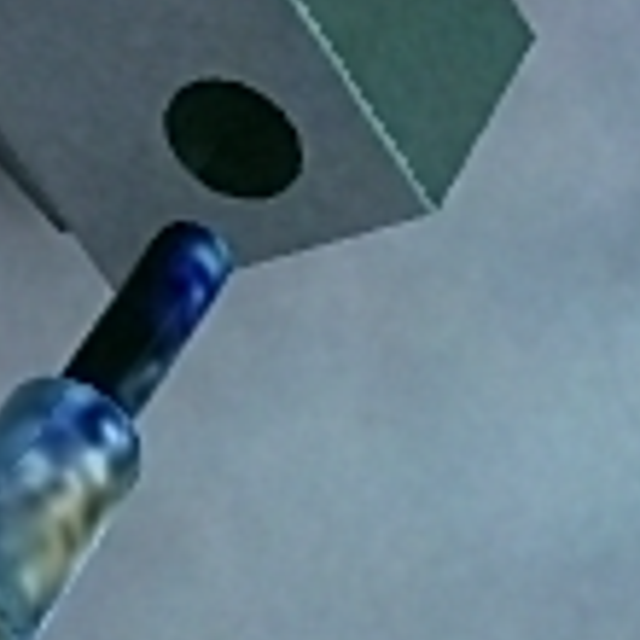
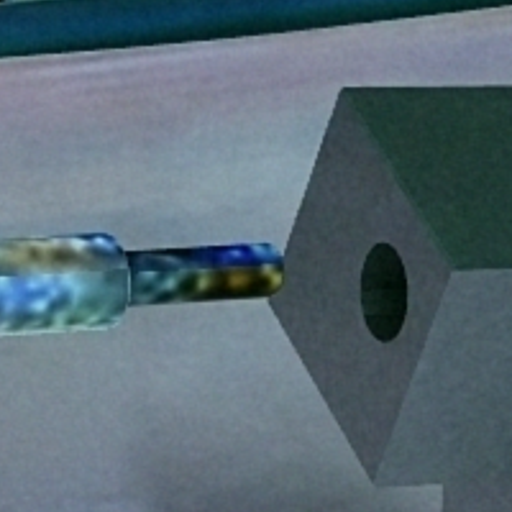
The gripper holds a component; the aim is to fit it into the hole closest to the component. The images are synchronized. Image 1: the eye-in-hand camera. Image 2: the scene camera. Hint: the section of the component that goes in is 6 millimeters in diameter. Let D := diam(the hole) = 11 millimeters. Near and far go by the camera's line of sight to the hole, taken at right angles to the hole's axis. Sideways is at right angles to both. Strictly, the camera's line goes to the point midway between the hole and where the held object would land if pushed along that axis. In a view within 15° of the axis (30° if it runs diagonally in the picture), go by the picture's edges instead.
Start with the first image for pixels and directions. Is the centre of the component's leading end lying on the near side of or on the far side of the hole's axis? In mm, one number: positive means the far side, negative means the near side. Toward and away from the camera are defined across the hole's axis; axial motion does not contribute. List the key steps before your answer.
The first image: leading end at [197, 248], hole at [232, 140]
The second image: leading end at [276, 269], hole at [383, 292]
Let g be the gap along the axis, d the offset away from the first image's camera, and s the offset to the right in the first image
s ≈ 2.2 mm
In the first image it looks 7.7 mm out along the axis: 0.69 g + 0.73 d - 0.01 s = 7.7
In the second image it looks -2.8 mm across the axis (down is positive): 0.99 d + 0.17 s = -2.8
Solving: g = 14.6 mm, d = -3.2 mm
=> -3.2
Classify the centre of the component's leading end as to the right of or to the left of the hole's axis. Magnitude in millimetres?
Right, 2.2 mm
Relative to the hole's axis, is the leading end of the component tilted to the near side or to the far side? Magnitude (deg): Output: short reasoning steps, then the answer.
If it were straight, the component would be seen about 45° from end-on
It's seen about 47° from end-on
Its tail end leans 47 - 45 = 2° to the far side, so its leading end points to the near side
=> Near side, 2°
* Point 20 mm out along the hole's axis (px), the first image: [123, 304]
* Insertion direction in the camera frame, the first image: [0.44, -0.57, 0.70]
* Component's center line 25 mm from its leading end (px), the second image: [64, 283]
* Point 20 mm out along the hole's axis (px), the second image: [221, 297]
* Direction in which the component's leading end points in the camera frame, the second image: [0.90, -0.07, 0.43]
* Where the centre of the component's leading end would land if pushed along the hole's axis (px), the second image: [394, 266]
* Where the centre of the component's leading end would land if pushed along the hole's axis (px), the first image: [275, 130]
